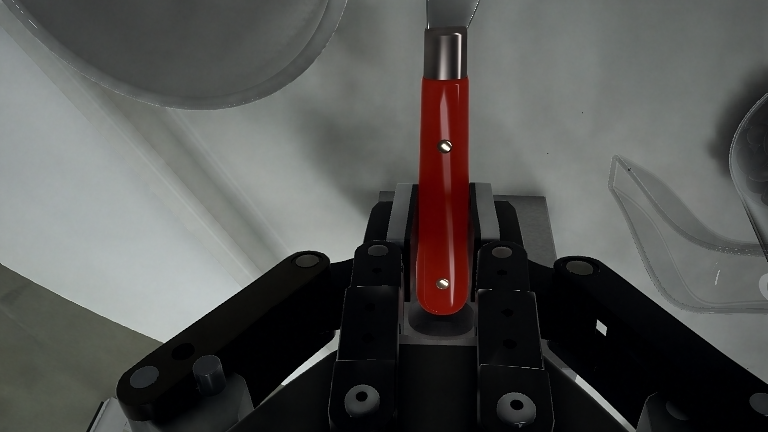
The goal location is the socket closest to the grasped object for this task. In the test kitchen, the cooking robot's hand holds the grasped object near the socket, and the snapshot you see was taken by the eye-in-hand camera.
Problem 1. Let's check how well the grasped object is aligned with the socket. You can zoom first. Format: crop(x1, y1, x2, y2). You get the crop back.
crop(340, 160, 560, 380)
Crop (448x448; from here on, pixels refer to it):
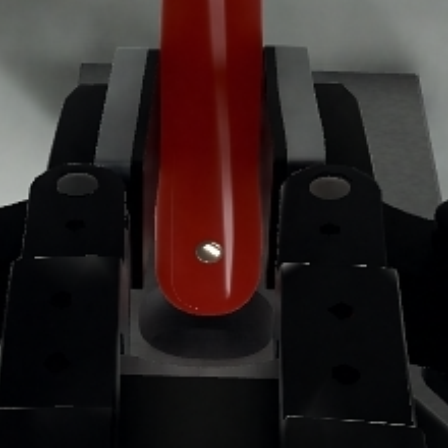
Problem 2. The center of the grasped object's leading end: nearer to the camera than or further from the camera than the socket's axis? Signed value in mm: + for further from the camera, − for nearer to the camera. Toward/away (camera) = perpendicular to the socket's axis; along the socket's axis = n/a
0
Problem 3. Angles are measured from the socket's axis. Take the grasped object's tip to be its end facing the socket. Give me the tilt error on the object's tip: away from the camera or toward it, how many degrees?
Toward the camera, 9.8°
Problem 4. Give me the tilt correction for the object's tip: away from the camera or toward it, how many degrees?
Away from the camera, 9.8°
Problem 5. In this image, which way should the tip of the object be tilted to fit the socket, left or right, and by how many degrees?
Left, 1.9 degrees
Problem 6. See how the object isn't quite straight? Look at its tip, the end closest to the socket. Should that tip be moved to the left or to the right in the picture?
Left
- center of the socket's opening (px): [206, 318]
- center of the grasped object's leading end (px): [207, 307]
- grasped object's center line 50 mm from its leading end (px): [211, 56]
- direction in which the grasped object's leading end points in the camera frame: [0.03, 0.86, 0.50]
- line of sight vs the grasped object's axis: 51.1 degrees
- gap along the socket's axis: 3 mm
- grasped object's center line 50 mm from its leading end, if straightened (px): [220, 87]
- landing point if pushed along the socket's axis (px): [206, 317]
